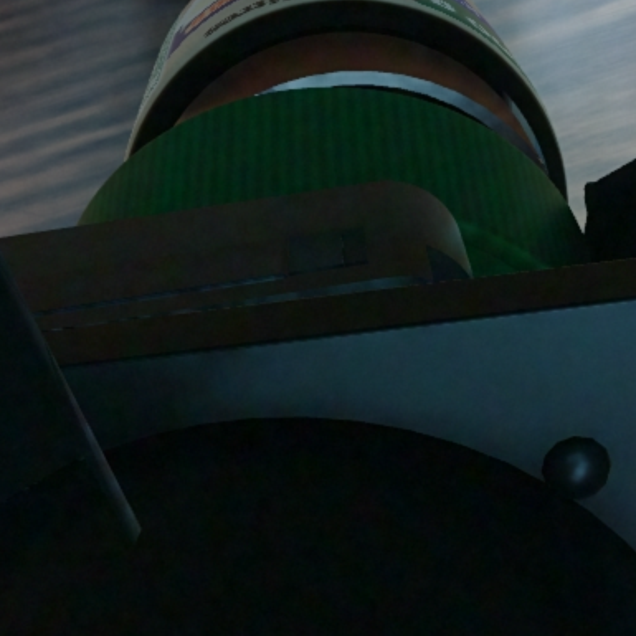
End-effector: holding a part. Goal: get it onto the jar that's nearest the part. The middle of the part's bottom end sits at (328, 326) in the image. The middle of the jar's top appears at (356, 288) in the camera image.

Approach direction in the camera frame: [-0.06, -0.44, 0.89]
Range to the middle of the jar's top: 18.3 cm
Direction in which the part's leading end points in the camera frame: [-0.05, -0.62, 0.78]
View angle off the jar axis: 24°
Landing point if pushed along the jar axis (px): (325, 295)
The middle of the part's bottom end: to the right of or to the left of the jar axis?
Left
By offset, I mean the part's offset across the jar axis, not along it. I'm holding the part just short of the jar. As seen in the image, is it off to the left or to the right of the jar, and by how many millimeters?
To the left, 4.2 mm
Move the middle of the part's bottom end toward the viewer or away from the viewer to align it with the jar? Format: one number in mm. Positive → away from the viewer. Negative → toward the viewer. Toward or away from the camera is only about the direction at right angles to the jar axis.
-0.3
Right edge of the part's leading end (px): (595, 300)
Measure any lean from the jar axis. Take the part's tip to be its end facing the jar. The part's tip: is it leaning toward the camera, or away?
toward
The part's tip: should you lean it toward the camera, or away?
away
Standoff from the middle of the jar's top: 10.0 mm
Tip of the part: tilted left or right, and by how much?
Right by 2°
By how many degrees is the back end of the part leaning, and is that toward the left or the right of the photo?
2°, toward the left.
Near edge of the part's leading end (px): (293, 87)
